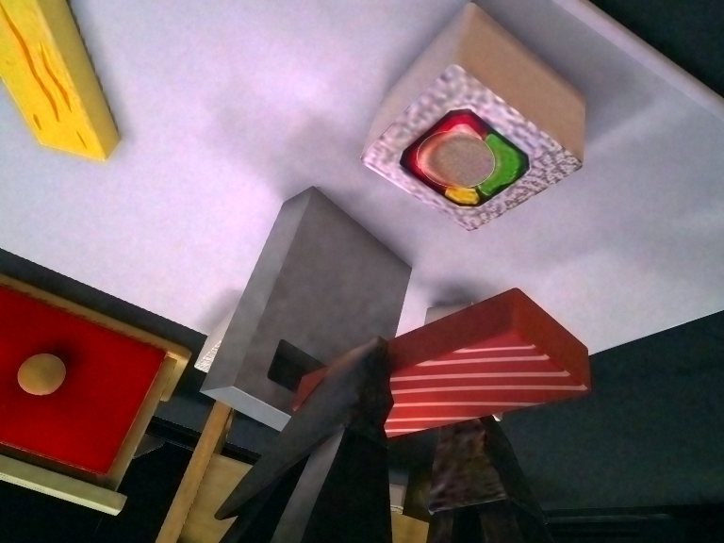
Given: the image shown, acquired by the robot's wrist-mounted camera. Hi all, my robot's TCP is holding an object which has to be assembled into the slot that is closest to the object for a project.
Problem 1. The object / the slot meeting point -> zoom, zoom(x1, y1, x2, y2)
zoom(180, 100, 610, 530)
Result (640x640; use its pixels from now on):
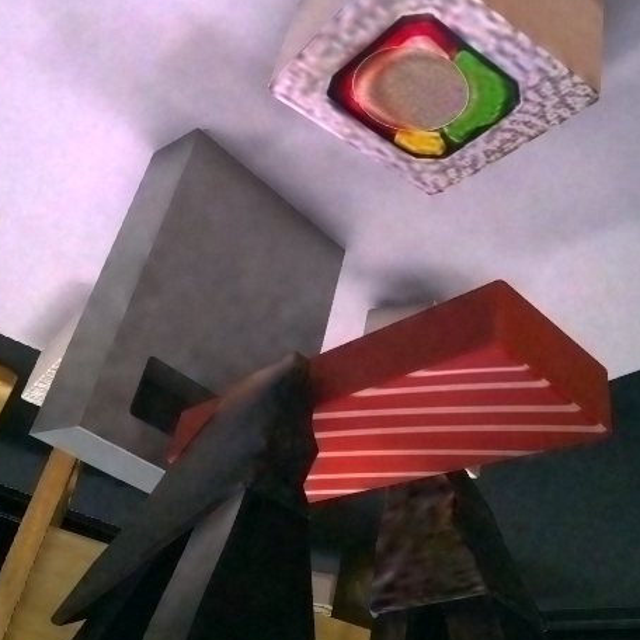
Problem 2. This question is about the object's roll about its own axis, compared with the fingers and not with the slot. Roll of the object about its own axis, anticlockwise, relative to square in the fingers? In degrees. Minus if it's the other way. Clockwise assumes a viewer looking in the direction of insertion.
-1
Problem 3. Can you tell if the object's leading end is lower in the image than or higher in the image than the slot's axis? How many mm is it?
10.5 mm lower
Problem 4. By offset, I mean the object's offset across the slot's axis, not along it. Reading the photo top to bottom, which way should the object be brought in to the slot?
Toward the top
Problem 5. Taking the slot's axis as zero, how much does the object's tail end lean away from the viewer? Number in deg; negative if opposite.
-2
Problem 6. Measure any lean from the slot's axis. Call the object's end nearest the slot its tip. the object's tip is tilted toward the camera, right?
no
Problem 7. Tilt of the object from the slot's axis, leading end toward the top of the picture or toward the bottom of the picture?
Down
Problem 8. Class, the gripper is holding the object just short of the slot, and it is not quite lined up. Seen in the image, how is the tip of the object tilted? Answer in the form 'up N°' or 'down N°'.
down 8°
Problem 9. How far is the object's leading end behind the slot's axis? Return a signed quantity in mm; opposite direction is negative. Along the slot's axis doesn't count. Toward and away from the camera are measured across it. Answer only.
2.9
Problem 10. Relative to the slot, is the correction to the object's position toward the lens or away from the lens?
Toward the lens
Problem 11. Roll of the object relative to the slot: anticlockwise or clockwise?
Clockwise
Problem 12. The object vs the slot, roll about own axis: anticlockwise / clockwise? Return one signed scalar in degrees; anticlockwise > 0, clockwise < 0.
-2
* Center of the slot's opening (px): (190, 412)
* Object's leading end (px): (222, 462)
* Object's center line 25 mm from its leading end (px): (306, 436)
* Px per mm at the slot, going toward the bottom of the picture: 5.0
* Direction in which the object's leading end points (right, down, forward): [-0.63, 0.37, 0.69]
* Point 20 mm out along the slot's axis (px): (256, 402)
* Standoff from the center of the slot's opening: 4.9 mm
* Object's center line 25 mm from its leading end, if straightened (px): (313, 455)
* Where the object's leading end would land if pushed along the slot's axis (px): (207, 464)
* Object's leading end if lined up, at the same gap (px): (205, 410)
